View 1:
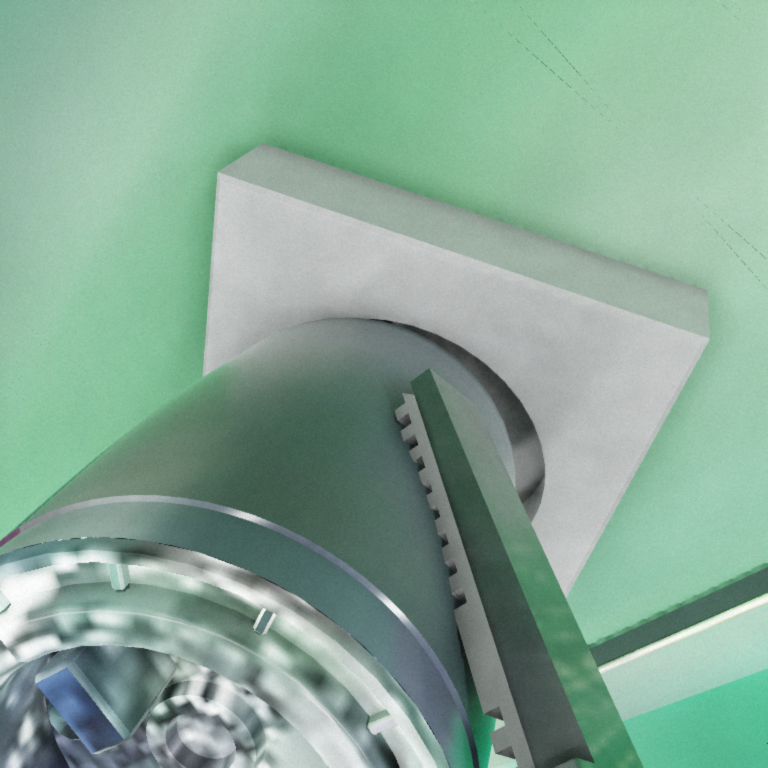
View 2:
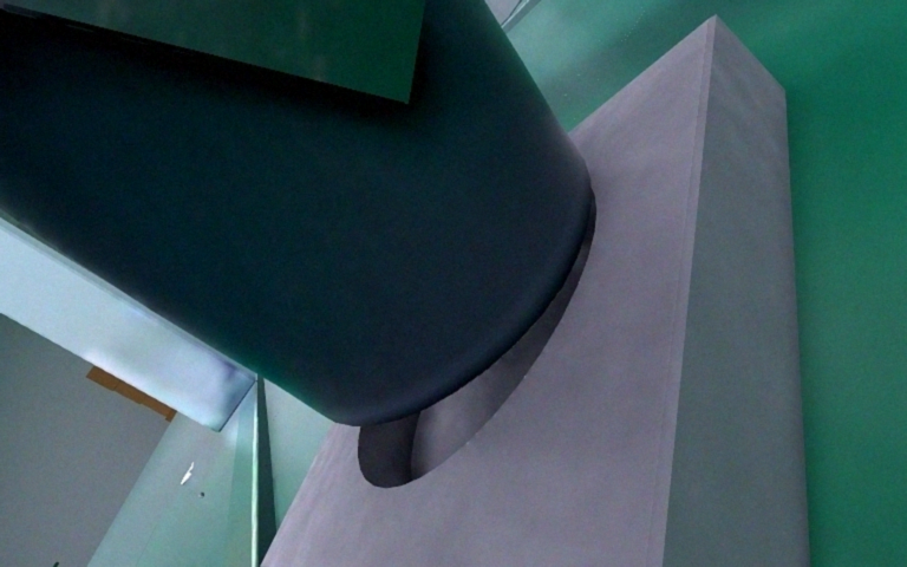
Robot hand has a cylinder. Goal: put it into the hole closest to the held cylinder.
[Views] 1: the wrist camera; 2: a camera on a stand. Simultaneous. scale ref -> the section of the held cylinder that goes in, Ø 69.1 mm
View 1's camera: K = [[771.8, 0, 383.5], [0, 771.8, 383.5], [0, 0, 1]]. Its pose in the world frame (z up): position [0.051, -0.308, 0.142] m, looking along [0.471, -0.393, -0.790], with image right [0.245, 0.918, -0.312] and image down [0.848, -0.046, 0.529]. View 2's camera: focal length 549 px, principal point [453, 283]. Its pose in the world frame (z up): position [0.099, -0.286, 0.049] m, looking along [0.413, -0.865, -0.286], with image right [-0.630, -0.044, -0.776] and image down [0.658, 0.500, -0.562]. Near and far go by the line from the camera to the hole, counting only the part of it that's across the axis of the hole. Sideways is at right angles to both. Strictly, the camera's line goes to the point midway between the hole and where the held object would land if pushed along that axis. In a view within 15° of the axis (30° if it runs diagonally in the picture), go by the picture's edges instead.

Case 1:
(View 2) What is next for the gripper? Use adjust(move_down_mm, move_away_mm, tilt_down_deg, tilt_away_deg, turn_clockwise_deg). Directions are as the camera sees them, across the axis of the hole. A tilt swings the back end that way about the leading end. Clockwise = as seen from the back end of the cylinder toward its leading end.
adjust(4.8, -2.1, 7, 15, 0)
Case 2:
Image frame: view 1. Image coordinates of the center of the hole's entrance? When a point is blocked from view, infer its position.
[388, 456]
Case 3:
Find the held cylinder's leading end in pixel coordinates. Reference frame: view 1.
[354, 470]
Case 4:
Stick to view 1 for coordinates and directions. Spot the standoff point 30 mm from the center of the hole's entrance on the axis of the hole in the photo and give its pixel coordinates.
[341, 548]
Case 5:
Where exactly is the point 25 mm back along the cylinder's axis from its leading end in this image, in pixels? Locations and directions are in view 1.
[323, 525]
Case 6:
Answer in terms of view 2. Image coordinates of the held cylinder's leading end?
[435, 268]
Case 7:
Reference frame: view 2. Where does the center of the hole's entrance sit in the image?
[462, 317]
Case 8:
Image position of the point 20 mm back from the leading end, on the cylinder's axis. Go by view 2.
[365, 199]
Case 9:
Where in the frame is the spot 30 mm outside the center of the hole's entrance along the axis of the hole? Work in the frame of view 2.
[335, 227]
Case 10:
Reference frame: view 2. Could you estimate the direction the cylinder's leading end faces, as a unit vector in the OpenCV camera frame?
[0.61, 0.60, 0.52]
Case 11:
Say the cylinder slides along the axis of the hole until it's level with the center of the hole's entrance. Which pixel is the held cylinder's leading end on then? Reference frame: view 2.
[473, 295]
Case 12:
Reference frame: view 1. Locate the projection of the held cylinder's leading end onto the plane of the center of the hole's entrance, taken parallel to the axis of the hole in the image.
[368, 444]
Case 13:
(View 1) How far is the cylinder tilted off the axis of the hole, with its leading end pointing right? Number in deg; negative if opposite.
0
